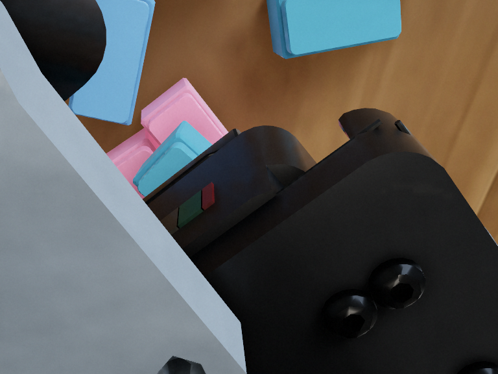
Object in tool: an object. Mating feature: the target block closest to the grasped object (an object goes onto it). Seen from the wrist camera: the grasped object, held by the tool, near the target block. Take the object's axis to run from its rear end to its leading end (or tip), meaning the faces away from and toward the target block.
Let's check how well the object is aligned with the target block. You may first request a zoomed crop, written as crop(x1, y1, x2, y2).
crop(80, 0, 350, 270)
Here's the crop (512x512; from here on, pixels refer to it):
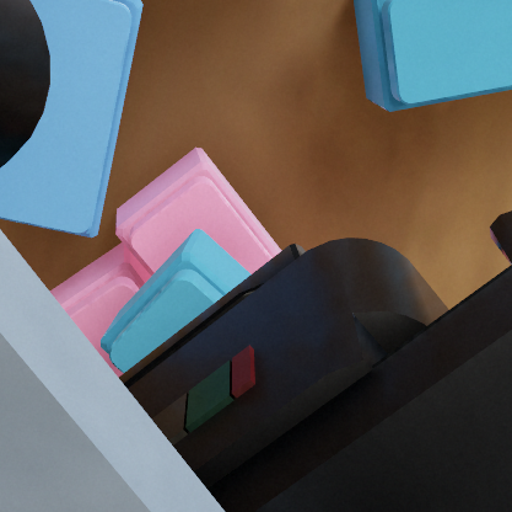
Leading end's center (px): (249, 352)
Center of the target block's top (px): (233, 291)
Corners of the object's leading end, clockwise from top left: (198, 225), (379, 390), (296, 469), (116, 313)
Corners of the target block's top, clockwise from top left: (122, 239), (205, 174), (336, 340), (258, 399)
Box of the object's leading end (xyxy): [116, 225, 379, 469]
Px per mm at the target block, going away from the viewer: 5.5
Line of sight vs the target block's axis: 18 degrees
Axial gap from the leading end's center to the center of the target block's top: 13.3 mm
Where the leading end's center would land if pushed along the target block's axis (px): (241, 326)
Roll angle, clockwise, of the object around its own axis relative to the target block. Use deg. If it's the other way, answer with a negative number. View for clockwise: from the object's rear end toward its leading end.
-10
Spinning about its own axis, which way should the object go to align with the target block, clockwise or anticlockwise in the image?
It should go clockwise.
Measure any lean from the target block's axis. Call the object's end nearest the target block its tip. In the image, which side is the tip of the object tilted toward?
Right
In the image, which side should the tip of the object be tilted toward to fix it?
Left
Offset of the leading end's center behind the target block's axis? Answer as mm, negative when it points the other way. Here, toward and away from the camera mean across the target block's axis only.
6.5
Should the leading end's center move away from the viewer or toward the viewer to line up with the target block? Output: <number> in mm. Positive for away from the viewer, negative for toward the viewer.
-6.5
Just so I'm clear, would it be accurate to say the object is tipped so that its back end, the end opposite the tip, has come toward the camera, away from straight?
Yes
